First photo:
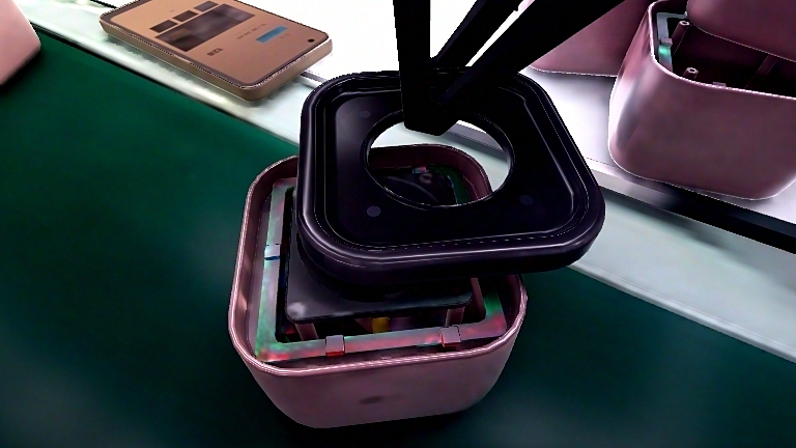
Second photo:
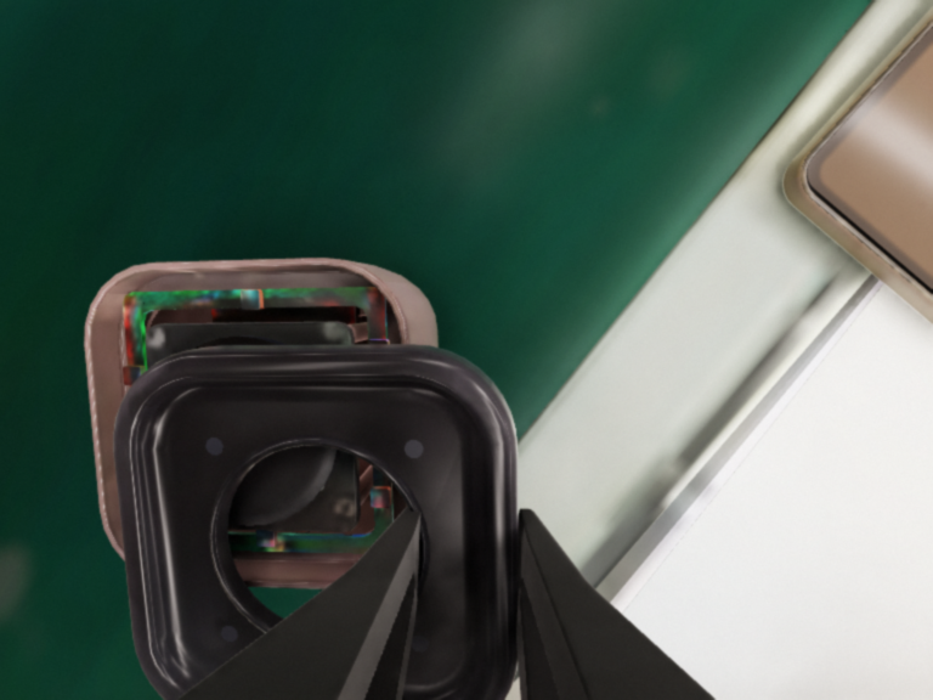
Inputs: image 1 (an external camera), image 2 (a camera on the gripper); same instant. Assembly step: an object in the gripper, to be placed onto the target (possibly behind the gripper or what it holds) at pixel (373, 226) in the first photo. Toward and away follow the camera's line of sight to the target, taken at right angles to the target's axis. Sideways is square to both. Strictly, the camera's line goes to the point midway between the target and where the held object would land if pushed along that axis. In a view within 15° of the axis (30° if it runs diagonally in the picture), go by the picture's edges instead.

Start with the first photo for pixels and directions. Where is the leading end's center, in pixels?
(437, 163)

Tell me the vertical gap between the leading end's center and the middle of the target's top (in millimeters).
4

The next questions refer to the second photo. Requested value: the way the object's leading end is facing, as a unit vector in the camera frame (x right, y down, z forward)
[0.09, -0.11, 0.99]

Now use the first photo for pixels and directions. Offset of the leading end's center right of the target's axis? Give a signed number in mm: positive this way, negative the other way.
+20

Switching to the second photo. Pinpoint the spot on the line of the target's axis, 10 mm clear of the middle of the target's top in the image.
(215, 446)

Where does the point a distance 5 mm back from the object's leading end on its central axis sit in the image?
(316, 546)

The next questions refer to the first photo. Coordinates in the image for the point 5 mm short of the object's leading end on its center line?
(438, 152)

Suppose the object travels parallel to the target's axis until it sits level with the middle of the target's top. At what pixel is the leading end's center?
(436, 171)

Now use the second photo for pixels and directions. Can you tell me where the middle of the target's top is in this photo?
(240, 433)

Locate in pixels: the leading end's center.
(325, 535)

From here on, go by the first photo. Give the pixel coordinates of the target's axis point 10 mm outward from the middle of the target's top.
(371, 204)

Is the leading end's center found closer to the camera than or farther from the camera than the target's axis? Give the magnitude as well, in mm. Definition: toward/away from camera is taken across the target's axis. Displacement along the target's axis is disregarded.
24 mm farther

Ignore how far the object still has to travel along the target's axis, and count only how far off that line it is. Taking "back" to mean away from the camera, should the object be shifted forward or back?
forward

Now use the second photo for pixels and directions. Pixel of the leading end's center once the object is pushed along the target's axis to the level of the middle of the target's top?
(331, 527)
